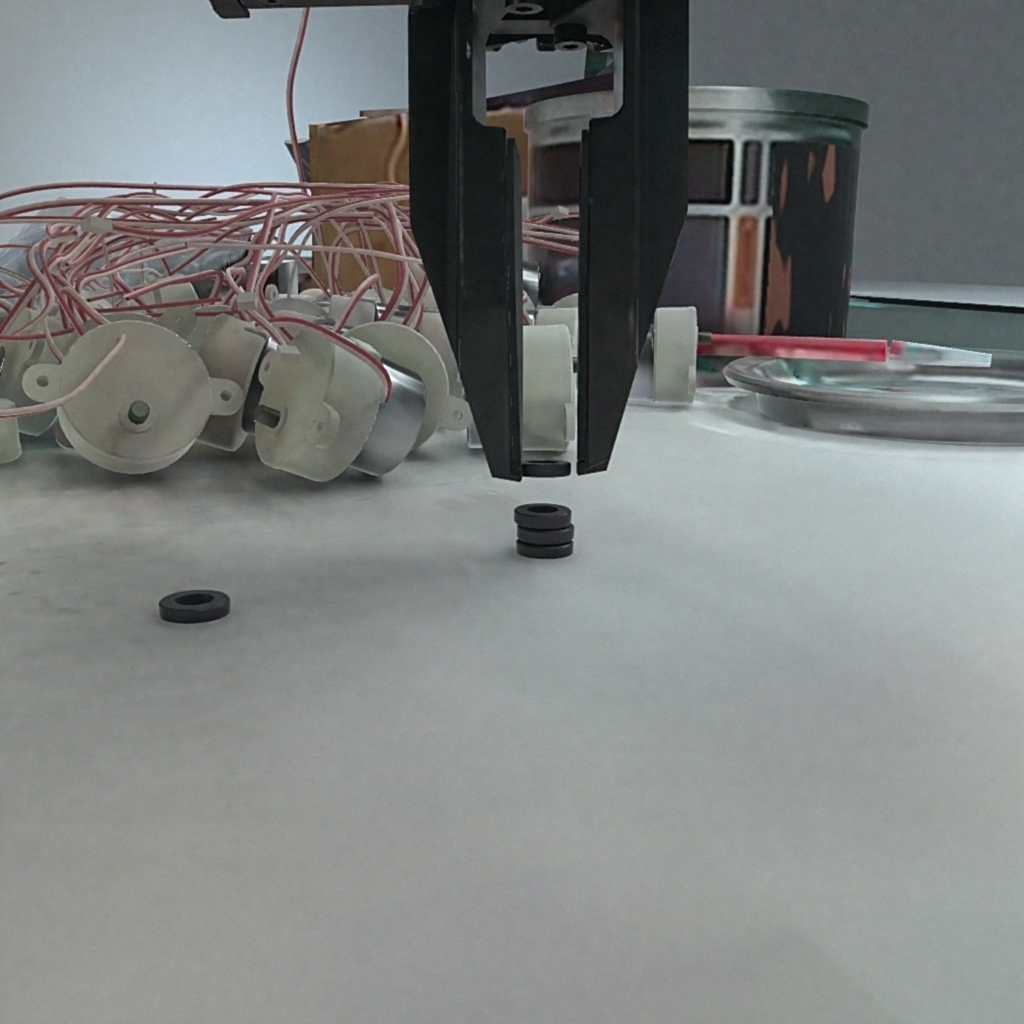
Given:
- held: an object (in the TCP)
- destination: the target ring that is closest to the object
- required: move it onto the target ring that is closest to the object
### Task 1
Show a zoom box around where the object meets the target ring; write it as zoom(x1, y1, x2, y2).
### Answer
zoom(490, 430, 590, 530)
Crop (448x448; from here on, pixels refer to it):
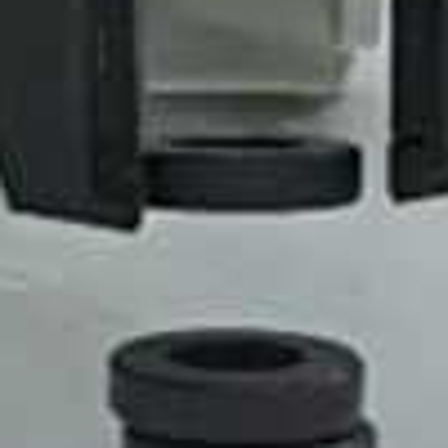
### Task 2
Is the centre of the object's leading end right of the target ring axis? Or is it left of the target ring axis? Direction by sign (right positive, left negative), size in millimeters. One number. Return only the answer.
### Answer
-0.2
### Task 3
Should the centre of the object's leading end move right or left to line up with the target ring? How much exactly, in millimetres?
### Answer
right, 0.2 mm
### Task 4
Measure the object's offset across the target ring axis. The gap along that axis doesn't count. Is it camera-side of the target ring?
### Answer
No.
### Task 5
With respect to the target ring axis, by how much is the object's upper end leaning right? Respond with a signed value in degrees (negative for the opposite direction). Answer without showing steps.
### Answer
0
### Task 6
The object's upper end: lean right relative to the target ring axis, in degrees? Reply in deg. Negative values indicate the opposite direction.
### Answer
0
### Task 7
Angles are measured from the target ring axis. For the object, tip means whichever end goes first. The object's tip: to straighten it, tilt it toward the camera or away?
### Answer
Away, by 5°.
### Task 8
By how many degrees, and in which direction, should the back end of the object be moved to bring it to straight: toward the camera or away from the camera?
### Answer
5°, toward the camera
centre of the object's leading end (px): (233, 201)
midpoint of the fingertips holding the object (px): (234, 228)
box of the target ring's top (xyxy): [105, 326, 365, 384]
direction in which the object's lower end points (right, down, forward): [-0.01, 0.99, 0.13]
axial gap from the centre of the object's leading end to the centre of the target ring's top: 5.2 mm
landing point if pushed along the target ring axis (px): (231, 339)
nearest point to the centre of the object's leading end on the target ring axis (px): (238, 214)
